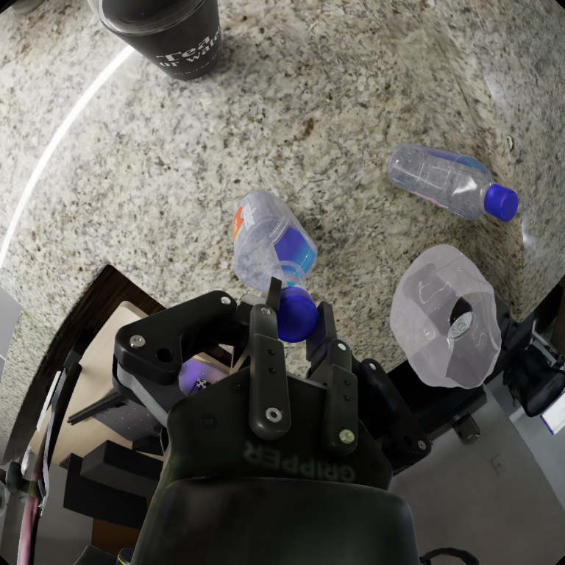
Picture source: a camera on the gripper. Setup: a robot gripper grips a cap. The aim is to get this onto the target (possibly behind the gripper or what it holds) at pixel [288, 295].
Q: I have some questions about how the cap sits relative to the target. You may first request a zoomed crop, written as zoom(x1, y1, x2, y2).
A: zoom(240, 270, 340, 370)
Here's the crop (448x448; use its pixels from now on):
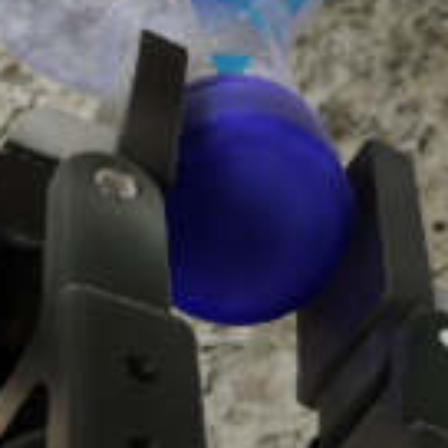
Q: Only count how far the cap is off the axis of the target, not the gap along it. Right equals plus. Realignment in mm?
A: 1 mm
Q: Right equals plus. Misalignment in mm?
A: -1 mm
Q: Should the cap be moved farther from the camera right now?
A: No
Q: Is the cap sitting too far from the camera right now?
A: Yes
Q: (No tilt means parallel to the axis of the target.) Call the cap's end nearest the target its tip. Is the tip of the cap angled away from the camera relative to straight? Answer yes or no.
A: yes
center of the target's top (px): [217, 115]
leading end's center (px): [229, 174]
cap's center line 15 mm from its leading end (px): [238, 212]
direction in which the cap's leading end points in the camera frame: [-0.06, -0.24, 0.97]
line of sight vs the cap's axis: 20°
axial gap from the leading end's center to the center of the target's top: 11 mm
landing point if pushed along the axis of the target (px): [215, 133]
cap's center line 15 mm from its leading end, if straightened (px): [250, 241]
